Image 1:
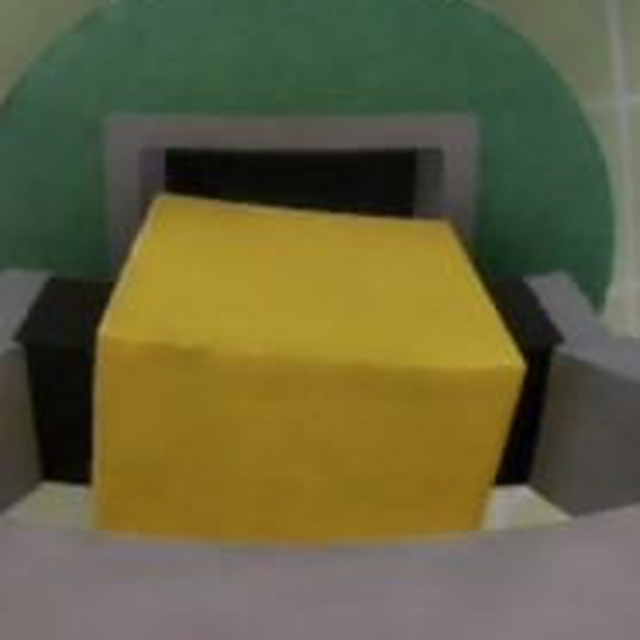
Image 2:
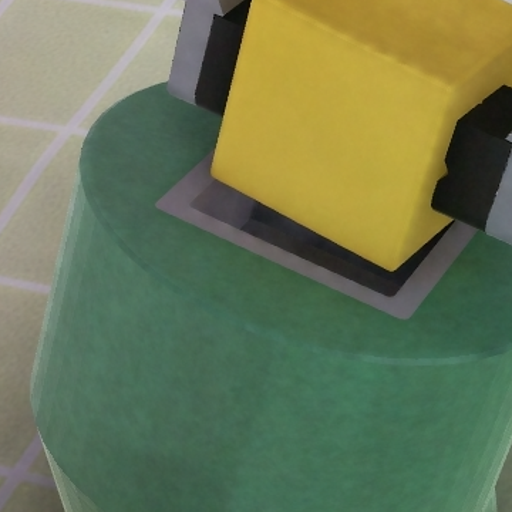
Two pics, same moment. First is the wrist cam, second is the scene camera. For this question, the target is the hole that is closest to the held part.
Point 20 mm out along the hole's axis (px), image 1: (289, 379)
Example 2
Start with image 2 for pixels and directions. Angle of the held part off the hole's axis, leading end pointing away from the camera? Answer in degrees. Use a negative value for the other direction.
0
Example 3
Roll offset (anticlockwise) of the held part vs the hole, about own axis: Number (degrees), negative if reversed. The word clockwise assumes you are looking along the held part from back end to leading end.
-6
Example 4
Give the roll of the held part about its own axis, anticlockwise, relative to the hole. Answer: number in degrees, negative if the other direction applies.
-6
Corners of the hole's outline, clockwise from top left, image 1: (136, 145), (446, 146), (428, 399), (148, 398)
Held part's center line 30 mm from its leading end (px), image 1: (282, 493)
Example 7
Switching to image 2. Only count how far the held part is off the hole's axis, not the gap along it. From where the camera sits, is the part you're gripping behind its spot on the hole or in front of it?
Behind
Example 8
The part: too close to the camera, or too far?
Too far
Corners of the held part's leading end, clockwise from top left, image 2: (206, 176), (313, 104), (486, 194), (392, 276)
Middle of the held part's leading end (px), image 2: (351, 186)
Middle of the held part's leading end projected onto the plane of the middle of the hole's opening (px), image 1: (286, 331)
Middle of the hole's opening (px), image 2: (333, 204)
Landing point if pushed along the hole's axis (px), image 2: (350, 189)
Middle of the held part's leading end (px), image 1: (286, 334)
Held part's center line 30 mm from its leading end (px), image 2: (401, 24)
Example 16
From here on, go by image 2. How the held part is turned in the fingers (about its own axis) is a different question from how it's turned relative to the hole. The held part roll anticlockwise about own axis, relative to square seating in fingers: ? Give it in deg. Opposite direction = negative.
-6
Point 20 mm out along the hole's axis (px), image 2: (366, 96)
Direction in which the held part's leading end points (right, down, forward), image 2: [-0.28, 0.79, 0.55]
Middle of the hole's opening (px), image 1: (289, 287)
